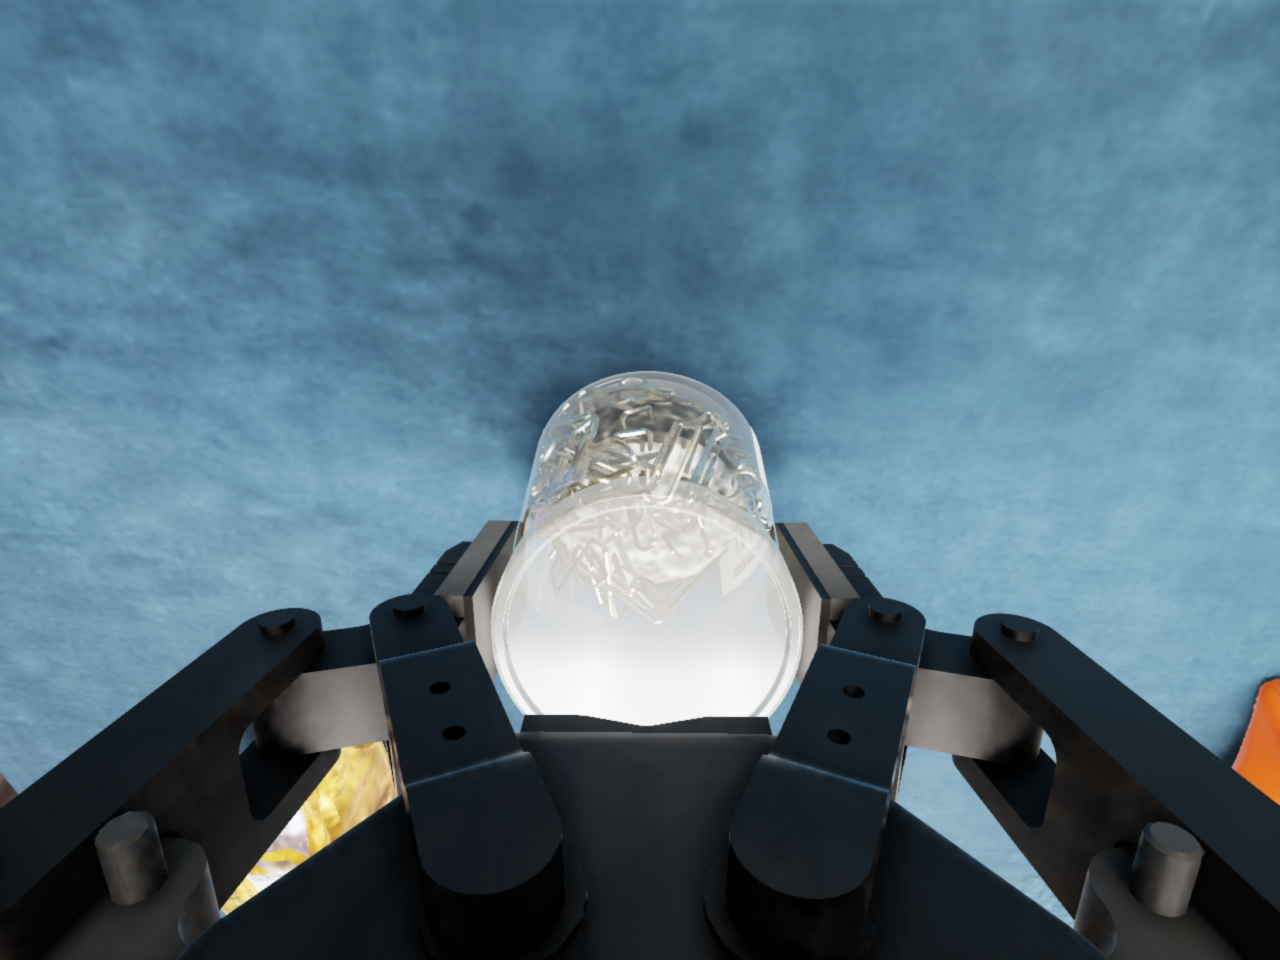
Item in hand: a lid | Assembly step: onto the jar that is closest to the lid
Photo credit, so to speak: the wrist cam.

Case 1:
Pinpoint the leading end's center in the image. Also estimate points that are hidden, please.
[646, 616]
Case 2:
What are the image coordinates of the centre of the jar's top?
[646, 563]
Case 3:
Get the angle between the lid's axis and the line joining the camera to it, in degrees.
28 degrees
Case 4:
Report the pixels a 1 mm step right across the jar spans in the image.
4.9
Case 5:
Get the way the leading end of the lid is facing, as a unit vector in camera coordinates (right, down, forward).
[0.02, -0.31, 0.95]
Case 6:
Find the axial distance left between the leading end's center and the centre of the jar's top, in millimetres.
12.0 mm
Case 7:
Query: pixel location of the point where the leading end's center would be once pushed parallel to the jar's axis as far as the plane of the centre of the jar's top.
[647, 574]
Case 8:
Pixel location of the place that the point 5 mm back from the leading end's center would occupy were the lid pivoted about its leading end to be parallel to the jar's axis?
[646, 636]
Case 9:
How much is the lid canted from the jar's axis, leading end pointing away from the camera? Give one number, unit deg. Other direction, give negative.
18
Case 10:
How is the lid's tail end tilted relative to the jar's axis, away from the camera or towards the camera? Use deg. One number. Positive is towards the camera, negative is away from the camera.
18
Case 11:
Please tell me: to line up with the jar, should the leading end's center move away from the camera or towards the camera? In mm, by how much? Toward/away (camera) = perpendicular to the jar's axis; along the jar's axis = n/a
Towards, 3.1 mm
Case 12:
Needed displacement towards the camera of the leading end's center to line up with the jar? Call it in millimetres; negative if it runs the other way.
3.1
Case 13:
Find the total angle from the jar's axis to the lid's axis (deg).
18 degrees
